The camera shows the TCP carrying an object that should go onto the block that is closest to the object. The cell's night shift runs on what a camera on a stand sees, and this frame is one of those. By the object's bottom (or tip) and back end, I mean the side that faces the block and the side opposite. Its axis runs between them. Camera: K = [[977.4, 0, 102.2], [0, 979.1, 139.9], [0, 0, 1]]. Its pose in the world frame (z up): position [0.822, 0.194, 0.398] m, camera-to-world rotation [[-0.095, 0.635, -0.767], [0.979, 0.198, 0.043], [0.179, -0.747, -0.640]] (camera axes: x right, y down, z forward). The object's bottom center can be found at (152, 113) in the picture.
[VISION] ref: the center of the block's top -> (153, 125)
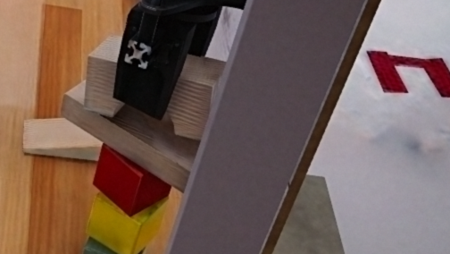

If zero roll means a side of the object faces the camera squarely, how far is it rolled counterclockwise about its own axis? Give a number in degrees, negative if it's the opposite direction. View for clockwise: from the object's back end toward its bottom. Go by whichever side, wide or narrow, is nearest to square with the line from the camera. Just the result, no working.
-16
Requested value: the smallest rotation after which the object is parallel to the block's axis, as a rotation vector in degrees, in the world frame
[-7, 10, 0]
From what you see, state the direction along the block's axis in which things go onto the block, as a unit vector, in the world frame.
[0.00, 0.00, -1.00]
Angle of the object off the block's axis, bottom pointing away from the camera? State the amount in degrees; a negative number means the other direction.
-9
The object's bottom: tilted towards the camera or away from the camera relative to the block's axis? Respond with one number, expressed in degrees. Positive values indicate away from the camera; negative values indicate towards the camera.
-9
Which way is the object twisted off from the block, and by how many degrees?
Counterclockwise, 13°
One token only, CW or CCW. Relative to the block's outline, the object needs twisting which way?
CW
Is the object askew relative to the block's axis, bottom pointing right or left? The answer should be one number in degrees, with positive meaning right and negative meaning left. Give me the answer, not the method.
+8
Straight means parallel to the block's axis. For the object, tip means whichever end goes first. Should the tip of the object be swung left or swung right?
It should be swung left.
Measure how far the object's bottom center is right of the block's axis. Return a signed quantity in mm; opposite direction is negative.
-1.8
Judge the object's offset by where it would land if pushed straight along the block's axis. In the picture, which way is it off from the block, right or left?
left
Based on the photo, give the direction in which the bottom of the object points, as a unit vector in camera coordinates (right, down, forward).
[-0.08, 0.87, 0.49]
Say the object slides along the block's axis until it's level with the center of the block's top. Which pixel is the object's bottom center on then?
(149, 124)
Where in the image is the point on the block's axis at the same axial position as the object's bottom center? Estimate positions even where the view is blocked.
(156, 114)
